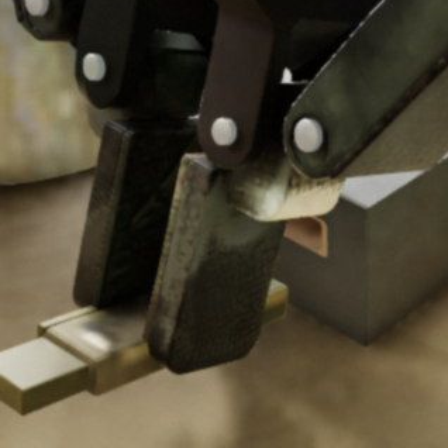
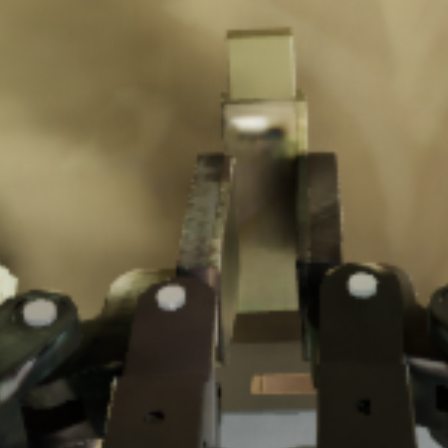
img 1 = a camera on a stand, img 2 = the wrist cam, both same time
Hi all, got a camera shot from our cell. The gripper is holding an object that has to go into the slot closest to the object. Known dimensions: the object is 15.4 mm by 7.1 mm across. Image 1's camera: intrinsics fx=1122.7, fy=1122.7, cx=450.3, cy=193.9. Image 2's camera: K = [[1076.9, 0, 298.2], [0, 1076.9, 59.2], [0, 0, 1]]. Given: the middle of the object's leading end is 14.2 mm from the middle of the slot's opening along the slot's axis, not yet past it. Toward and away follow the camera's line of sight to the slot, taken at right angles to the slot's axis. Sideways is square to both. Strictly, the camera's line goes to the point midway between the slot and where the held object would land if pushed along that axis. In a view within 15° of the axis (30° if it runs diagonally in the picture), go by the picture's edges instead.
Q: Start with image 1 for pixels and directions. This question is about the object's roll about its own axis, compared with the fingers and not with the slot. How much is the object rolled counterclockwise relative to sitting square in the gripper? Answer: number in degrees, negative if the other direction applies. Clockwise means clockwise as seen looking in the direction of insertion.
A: 3

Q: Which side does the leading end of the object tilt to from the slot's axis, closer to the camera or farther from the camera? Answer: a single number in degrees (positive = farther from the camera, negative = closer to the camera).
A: 9

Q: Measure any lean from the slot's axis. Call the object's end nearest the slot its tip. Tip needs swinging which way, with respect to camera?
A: Toward the camera.

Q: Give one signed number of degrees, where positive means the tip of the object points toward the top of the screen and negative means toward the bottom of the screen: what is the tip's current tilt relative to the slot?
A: -10

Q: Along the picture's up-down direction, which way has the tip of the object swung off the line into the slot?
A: Downward

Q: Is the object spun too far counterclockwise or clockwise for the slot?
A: Counterclockwise

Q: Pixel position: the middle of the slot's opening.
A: (292, 222)

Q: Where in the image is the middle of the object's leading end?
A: (260, 286)

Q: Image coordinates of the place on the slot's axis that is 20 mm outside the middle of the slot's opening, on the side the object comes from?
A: (217, 267)

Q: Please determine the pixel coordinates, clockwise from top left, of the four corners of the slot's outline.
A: (263, 191), (321, 221), (322, 253), (264, 222)

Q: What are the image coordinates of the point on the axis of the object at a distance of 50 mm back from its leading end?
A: (32, 373)

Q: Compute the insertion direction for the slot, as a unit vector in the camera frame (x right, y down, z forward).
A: [0.60, -0.41, 0.68]

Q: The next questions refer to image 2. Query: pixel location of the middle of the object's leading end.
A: (272, 303)

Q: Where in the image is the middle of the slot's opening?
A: (300, 383)

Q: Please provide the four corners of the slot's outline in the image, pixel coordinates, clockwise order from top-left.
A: (260, 376), (341, 374), (342, 390), (258, 392)

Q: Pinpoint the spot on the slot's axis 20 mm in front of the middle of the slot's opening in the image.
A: (296, 282)

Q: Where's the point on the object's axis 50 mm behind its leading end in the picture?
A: (261, 63)

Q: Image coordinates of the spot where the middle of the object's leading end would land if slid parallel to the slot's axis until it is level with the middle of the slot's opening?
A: (275, 373)

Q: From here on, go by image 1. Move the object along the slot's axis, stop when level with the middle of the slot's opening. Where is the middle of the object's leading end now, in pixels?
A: (311, 253)

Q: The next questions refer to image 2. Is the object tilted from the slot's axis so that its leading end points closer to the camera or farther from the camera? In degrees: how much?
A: farther, 13°

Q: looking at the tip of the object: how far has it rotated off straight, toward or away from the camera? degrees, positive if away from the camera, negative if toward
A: +13°
